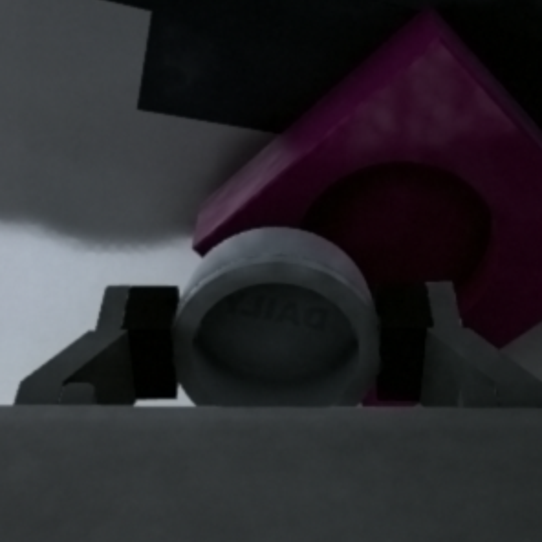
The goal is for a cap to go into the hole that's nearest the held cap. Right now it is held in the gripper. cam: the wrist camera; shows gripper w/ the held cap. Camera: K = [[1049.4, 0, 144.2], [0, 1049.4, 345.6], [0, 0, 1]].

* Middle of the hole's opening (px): (394, 255)
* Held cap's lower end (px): (275, 306)
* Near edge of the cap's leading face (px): (270, 224)
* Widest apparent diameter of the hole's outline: 207 px
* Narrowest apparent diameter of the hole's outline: 176 px
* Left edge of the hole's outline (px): (293, 259)
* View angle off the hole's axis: 28 degrees
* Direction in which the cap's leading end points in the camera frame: [0.12, -0.53, 0.84]
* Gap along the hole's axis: 15 mm
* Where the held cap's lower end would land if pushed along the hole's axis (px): (277, 271)

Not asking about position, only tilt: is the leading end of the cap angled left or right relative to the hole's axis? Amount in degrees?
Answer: Left, 1 degree

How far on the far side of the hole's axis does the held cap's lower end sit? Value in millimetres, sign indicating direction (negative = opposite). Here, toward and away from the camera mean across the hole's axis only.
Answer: 3

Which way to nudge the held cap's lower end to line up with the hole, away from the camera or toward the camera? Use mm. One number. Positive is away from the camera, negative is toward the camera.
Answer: -3

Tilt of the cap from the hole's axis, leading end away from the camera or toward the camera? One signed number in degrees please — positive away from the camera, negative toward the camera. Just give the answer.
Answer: 1
